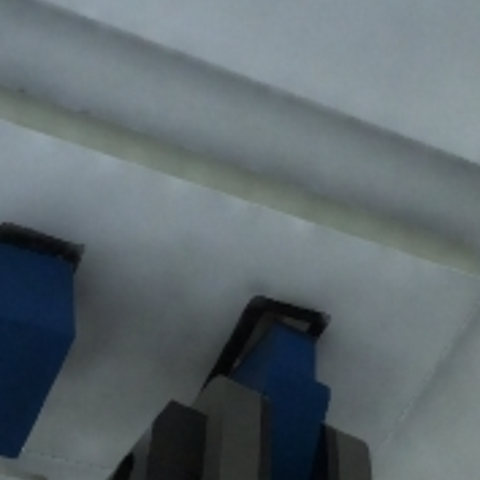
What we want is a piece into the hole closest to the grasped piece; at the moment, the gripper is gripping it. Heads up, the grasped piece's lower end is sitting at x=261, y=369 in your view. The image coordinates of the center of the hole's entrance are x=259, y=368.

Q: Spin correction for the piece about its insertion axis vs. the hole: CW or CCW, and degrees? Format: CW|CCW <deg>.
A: CCW 6
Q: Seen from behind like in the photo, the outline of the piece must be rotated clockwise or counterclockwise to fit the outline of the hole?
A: counterclockwise
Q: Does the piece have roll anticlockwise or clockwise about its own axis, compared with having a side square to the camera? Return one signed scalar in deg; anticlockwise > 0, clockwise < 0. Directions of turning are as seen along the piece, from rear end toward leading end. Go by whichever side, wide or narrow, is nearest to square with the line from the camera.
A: -29
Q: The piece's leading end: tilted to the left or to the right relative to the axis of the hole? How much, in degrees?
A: 10° right
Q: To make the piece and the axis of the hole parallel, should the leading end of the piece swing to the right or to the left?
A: Left
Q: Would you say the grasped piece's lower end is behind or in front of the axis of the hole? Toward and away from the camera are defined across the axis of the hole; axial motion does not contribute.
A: In front
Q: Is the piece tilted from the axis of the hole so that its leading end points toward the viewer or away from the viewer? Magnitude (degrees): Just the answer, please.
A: 0°
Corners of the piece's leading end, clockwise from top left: x=275, y=317, x=316, y=337, x=247, y=417, x=208, y=400
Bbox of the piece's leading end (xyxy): [208, 317, 316, 417]
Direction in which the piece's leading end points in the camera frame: [-0.02, -0.62, 0.78]
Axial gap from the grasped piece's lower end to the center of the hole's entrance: 2.0 mm
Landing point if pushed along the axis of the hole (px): x=259, y=360
